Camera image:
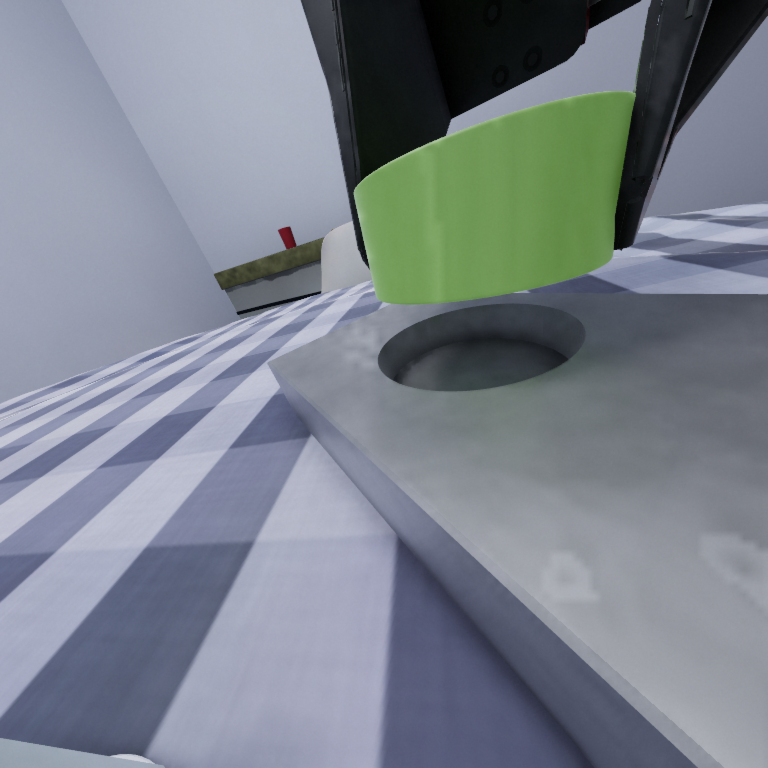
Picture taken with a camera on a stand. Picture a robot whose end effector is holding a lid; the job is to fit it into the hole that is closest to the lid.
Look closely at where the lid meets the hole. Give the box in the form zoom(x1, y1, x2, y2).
zoom(260, 50, 710, 500)
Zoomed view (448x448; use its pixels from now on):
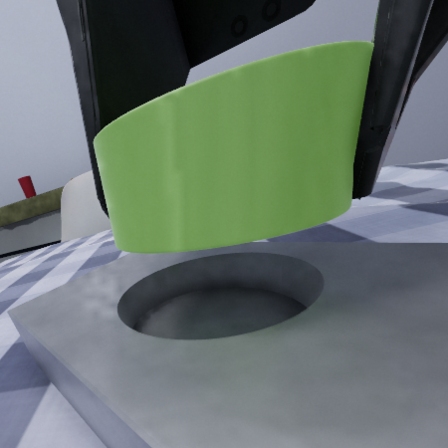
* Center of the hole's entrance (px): [206, 286]
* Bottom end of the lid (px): [215, 224]
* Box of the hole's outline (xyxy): [117, 252, 323, 339]
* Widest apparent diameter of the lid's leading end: 238 px
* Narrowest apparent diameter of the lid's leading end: 37 px
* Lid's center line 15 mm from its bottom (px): [212, 150]
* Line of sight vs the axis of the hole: 66 deg
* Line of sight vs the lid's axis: 81 deg
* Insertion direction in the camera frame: [0.26, 0.83, 0.49]
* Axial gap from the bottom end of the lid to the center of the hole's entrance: 16.9 mm
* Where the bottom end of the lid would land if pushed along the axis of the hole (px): [221, 288]

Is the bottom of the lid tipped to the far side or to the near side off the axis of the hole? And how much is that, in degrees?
3 deg to the near side

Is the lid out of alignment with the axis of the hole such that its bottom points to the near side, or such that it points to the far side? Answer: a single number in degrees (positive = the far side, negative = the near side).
-3

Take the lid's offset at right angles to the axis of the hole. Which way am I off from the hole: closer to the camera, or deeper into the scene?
Closer to the camera.

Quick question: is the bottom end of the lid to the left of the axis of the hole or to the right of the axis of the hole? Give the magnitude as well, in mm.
3.8 mm right

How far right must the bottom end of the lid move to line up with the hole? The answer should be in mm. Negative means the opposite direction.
-3.8

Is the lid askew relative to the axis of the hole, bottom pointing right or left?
Left

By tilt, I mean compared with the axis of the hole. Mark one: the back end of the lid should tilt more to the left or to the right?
left
